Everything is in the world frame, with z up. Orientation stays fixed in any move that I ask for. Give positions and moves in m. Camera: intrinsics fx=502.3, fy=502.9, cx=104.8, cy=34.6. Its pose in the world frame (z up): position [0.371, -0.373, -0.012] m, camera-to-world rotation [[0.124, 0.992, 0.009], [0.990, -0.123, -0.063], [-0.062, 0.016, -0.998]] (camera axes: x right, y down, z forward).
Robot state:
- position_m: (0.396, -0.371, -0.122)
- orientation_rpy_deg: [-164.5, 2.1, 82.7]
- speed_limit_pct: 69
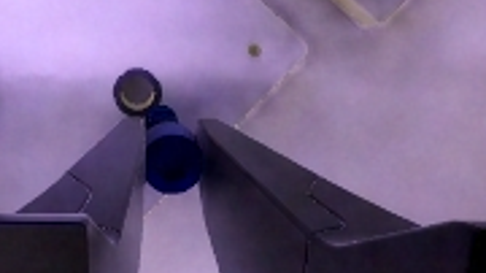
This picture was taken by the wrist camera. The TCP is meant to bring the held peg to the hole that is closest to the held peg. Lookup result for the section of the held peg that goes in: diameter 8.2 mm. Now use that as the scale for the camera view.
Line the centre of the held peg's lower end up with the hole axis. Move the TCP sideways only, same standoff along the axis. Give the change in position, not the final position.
(-0.007, -0.005, 0.000)
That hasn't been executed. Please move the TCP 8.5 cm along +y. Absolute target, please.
(0.396, -0.286, -0.122)
